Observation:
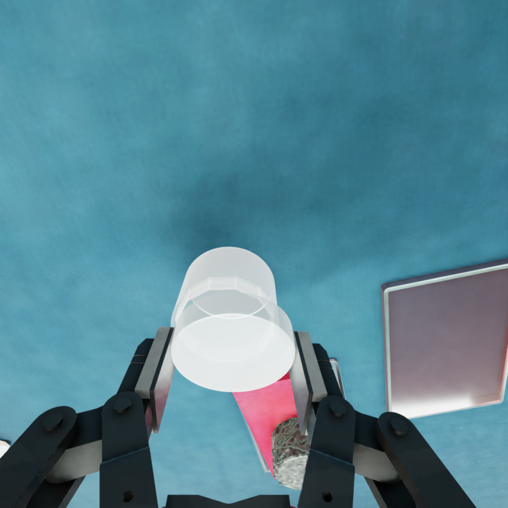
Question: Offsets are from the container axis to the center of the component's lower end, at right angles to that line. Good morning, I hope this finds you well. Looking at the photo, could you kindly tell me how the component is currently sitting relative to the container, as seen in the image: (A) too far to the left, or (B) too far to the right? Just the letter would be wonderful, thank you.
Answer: B

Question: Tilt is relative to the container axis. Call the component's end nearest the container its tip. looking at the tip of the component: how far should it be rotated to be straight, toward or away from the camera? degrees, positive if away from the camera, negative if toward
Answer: +6°
